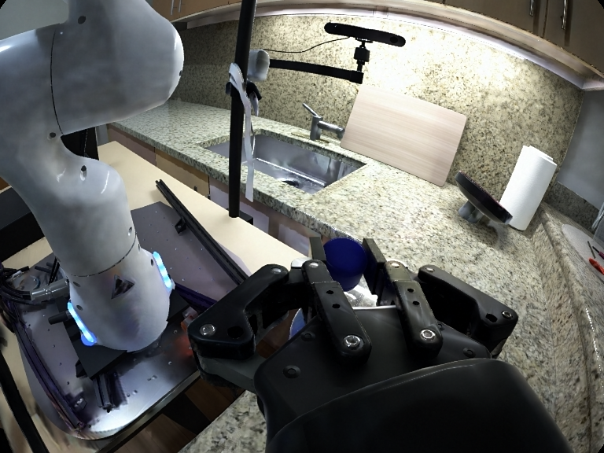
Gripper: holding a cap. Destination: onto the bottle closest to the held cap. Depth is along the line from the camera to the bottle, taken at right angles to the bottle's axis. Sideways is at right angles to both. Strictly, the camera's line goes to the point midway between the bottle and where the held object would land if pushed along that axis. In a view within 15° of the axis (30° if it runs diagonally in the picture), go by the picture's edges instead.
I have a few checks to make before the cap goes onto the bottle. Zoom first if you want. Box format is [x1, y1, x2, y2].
[300, 220, 400, 320]
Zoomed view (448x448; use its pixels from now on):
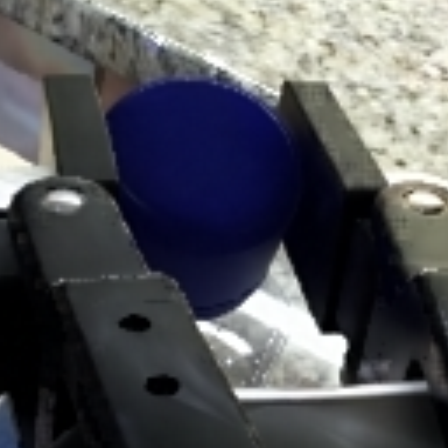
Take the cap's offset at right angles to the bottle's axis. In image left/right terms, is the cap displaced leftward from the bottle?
Yes
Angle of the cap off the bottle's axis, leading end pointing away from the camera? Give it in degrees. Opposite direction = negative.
12
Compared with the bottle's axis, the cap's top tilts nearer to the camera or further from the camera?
nearer
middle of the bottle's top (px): [217, 305]
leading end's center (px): [176, 237]
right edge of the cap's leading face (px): [269, 268]
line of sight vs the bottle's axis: 44°
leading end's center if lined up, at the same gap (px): [239, 247]
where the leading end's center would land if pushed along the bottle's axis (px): [157, 296]
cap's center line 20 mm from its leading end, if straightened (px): [207, 138]
